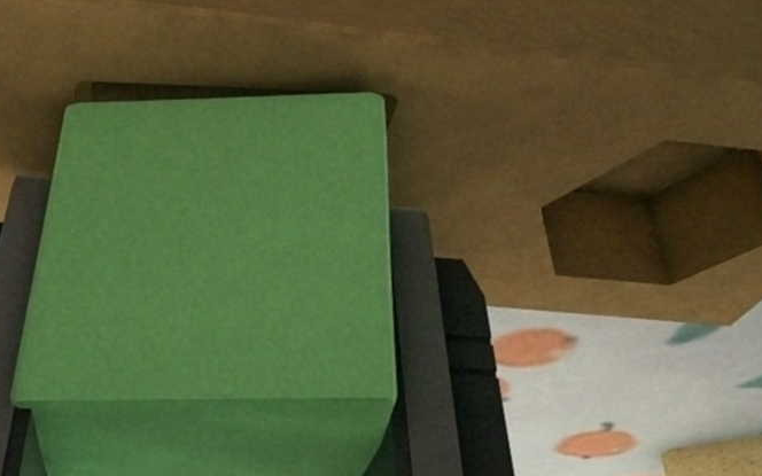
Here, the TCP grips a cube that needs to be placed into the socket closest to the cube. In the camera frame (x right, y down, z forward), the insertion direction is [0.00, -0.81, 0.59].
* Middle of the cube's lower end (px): (224, 179)
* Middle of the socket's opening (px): (222, 177)
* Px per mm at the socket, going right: 7.4
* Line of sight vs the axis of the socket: 53°
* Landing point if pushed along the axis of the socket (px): (224, 169)
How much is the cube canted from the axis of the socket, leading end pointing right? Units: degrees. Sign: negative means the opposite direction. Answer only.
0
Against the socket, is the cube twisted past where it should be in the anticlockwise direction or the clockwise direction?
anticlockwise
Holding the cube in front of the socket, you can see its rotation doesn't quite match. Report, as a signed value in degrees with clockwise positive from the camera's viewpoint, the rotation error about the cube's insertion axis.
-7 degrees
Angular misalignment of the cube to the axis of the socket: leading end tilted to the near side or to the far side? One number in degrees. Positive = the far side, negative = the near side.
-1
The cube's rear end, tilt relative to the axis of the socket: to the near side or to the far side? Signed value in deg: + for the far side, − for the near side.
1
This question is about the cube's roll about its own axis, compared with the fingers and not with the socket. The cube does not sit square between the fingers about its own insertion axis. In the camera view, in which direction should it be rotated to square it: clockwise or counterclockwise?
Clockwise
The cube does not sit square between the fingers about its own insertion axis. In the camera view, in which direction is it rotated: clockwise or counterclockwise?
Counterclockwise
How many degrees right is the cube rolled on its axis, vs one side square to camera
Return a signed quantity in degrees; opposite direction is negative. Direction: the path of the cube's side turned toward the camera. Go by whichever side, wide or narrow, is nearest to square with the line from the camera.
-2
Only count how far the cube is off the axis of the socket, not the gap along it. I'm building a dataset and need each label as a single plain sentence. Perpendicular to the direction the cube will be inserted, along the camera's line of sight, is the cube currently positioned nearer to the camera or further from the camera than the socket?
It is positioned nearer to the camera.
